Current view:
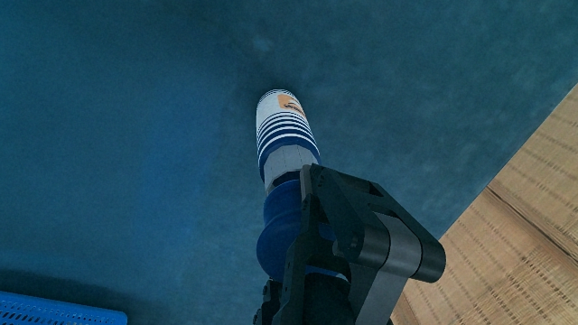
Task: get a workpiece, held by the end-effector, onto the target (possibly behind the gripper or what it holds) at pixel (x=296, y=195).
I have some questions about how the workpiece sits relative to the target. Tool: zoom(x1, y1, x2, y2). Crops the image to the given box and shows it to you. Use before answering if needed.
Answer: zoom(250, 140, 370, 260)
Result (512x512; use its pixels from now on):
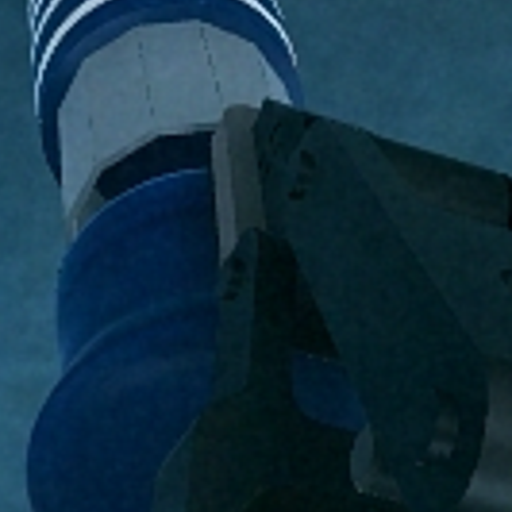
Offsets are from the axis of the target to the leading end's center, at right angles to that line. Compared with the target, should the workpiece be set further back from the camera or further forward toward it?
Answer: Further forward
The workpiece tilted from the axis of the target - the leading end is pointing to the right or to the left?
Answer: Right
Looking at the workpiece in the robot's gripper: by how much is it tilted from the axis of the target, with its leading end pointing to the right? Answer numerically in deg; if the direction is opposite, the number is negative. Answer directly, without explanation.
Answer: +5
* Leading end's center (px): [215, 305]
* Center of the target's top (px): [197, 237]
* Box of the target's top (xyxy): [65, 122, 326, 342]
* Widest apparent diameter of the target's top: 264 px
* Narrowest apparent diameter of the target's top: 216 px
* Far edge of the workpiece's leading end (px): [241, 426]
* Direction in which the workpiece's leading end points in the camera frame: [-0.01, -0.47, 0.89]
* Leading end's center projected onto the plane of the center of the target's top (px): [206, 262]
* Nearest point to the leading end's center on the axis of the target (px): [206, 279]
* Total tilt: 5 deg
